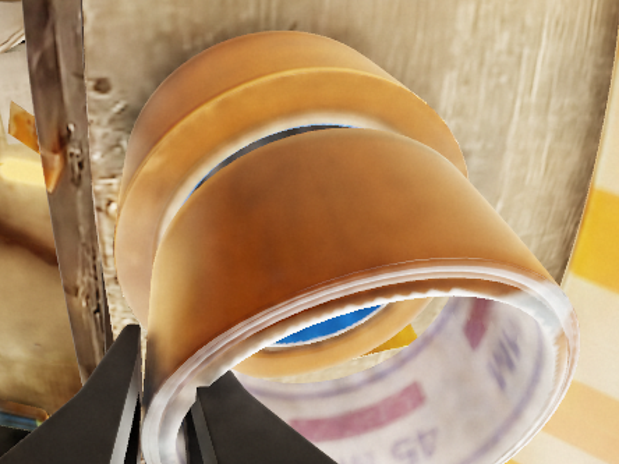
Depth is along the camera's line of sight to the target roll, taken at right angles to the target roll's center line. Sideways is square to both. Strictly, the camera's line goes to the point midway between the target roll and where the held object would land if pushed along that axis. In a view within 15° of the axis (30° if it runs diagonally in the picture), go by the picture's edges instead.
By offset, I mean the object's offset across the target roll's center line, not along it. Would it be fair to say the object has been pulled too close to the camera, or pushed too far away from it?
pulled

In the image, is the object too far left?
No

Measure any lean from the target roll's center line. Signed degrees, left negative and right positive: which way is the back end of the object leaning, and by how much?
-5°

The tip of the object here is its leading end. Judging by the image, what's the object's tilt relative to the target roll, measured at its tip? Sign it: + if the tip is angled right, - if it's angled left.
5°
